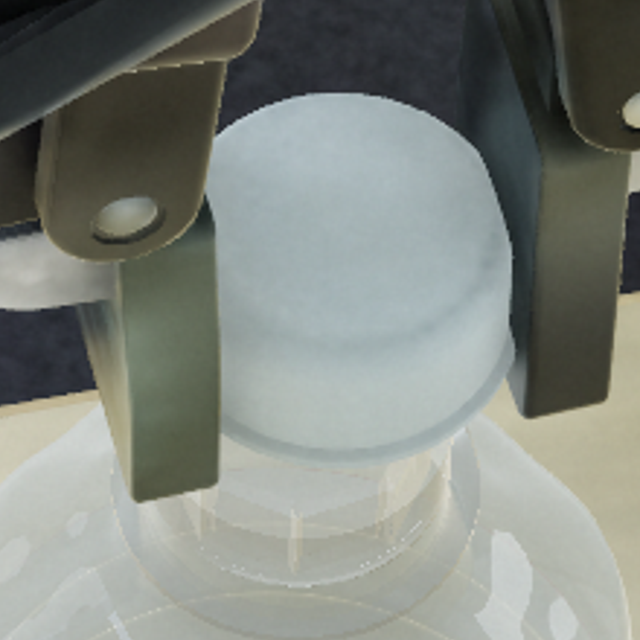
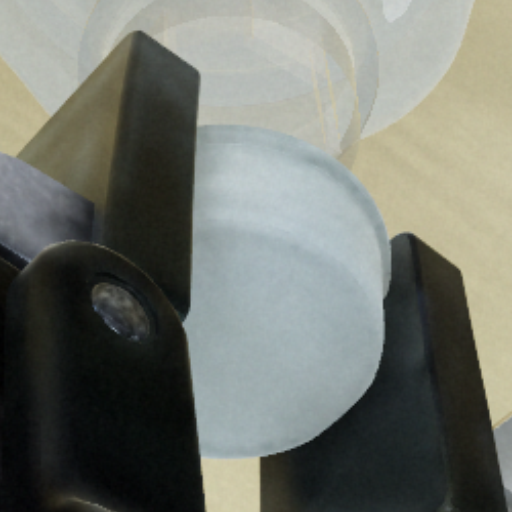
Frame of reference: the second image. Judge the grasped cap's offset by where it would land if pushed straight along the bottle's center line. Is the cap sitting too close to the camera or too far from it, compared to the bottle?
Too far
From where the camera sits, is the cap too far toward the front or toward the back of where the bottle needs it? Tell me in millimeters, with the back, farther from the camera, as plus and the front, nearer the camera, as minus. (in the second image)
+3 mm
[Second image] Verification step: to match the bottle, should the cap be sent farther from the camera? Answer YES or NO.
NO
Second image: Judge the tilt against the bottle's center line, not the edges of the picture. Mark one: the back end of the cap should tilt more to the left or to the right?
right
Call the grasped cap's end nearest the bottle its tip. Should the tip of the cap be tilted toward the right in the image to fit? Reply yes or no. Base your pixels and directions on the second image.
no
